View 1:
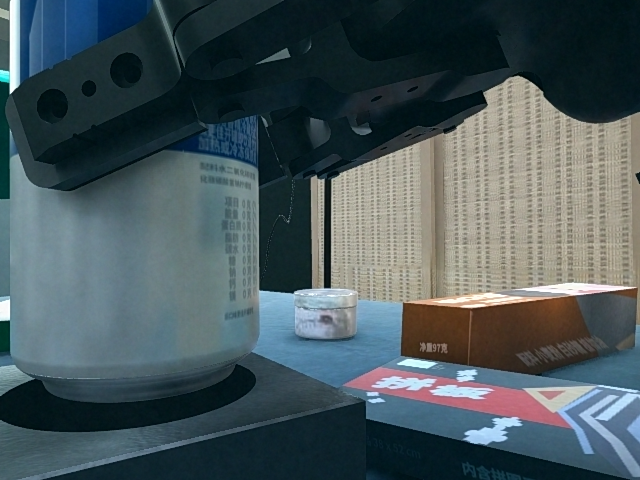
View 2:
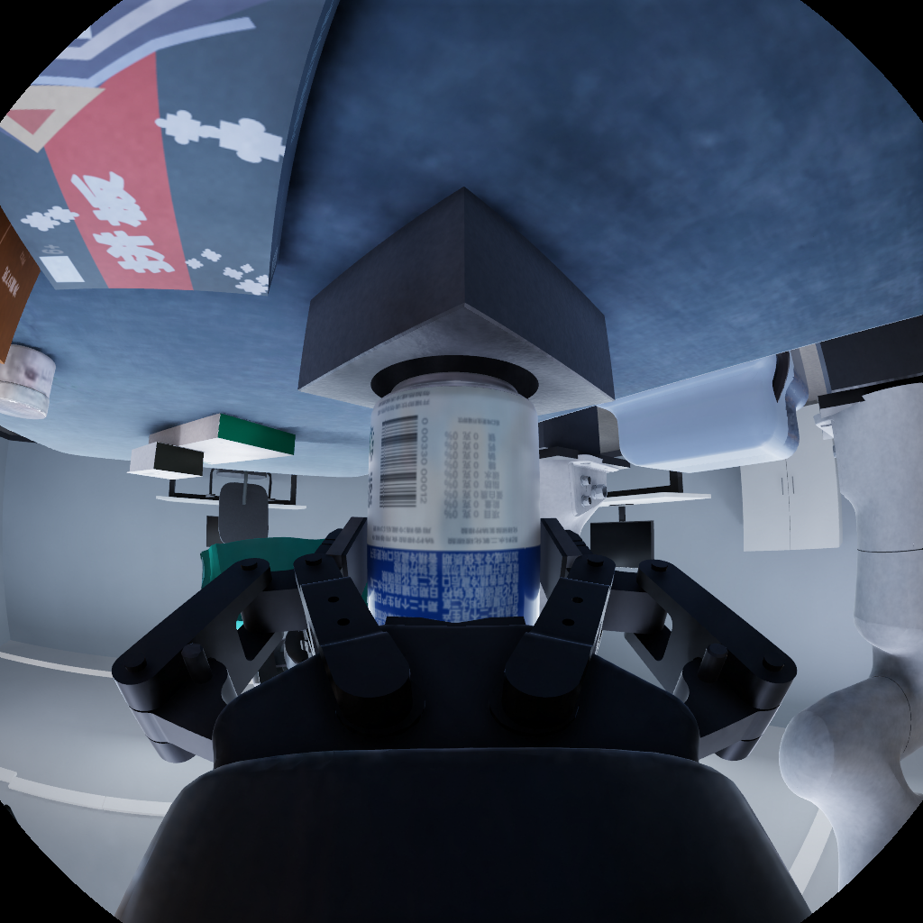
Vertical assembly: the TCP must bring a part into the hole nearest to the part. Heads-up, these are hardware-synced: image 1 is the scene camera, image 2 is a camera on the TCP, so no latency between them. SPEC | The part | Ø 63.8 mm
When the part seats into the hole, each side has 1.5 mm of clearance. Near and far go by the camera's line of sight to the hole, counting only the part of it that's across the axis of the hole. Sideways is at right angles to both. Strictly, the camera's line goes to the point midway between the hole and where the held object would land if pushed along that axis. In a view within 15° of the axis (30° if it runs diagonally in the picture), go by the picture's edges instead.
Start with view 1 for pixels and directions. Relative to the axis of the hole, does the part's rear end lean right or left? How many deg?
0°

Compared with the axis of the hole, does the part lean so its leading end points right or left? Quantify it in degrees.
0°

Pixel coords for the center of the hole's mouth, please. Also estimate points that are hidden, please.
(136, 385)

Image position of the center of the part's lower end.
(145, 375)

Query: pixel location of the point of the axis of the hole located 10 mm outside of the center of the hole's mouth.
(136, 349)

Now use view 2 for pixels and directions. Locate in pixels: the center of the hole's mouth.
(454, 389)

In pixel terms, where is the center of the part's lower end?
(454, 393)

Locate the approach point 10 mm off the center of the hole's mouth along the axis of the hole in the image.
(454, 413)

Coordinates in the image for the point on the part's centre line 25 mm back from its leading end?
(454, 456)

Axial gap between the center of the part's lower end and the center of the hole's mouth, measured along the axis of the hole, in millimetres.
3 mm

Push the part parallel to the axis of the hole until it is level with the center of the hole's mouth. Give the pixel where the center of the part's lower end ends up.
(454, 386)

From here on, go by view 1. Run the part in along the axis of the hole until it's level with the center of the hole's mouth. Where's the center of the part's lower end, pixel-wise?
(145, 385)

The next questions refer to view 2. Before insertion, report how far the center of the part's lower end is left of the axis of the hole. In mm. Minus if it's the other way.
0

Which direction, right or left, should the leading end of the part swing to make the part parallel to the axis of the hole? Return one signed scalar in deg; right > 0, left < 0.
0
